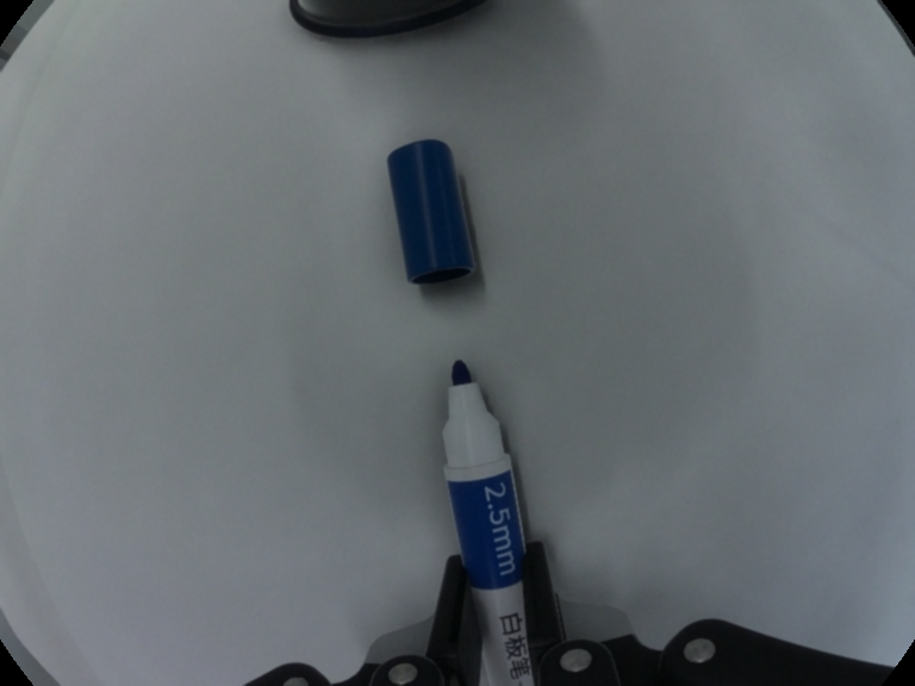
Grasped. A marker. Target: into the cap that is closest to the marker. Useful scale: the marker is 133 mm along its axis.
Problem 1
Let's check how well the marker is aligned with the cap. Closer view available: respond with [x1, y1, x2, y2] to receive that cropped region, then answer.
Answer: [260, 190, 580, 510]
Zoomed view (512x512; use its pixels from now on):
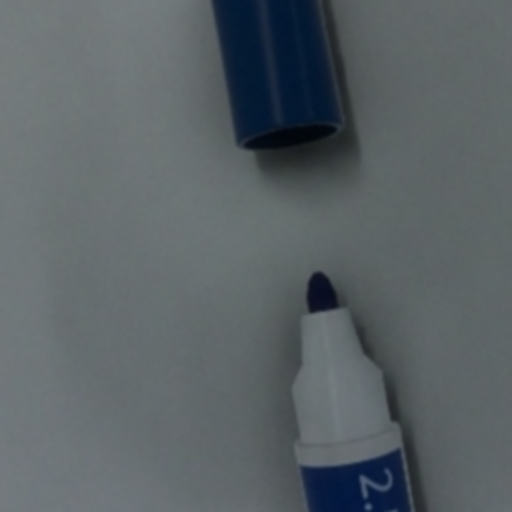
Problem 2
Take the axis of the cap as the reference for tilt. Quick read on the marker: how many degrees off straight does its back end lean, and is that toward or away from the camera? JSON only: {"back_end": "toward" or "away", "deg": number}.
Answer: {"back_end": "toward", "deg": 7}
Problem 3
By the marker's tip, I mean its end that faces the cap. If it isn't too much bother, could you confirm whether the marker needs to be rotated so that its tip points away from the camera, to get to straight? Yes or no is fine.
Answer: No
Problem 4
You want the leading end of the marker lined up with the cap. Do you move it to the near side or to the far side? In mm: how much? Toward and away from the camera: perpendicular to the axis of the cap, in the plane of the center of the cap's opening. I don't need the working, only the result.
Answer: Near side, 2 mm
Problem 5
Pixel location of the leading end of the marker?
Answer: x=316, y=271
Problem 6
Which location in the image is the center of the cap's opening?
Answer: x=290, y=137
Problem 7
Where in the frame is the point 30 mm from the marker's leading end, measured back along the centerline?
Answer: x=353, y=471
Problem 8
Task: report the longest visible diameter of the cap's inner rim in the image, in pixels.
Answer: 94 px
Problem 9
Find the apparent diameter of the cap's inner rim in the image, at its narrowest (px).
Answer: 19 px
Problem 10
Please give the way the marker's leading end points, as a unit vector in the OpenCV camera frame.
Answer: [-0.18, -0.97, 0.15]
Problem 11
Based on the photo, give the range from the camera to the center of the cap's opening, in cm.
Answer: 8.8 cm
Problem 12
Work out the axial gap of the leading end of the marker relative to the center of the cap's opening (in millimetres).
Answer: 20 mm
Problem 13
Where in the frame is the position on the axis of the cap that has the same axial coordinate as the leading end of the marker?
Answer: x=315, y=272
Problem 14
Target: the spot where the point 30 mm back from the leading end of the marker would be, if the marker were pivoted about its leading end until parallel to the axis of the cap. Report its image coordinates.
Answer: x=351, y=464
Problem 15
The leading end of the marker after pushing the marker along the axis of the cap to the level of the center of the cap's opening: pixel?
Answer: x=293, y=139
